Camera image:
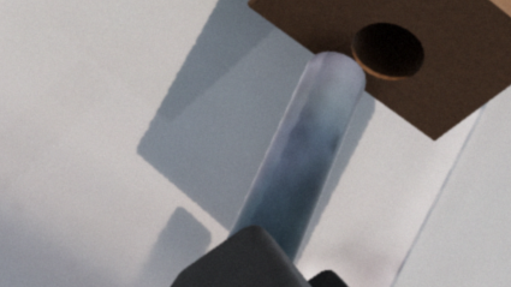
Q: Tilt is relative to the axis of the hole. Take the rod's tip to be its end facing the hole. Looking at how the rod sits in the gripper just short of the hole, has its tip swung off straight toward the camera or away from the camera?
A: Its tip has swung 2° toward the camera.
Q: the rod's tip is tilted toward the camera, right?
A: yes
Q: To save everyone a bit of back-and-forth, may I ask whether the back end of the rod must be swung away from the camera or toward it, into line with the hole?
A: Toward
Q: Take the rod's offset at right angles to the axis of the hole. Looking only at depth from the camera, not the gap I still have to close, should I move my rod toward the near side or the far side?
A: Toward the near side.
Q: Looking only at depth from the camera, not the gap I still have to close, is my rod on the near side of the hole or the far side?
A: It's on the far side.
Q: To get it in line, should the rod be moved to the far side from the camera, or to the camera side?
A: To the camera side, 5.4 mm.
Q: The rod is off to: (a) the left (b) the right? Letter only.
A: a
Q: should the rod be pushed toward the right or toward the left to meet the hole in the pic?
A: toward the right
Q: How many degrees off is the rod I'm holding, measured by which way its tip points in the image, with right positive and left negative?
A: 3°
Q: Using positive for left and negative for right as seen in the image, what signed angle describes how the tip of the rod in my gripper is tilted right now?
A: -3°
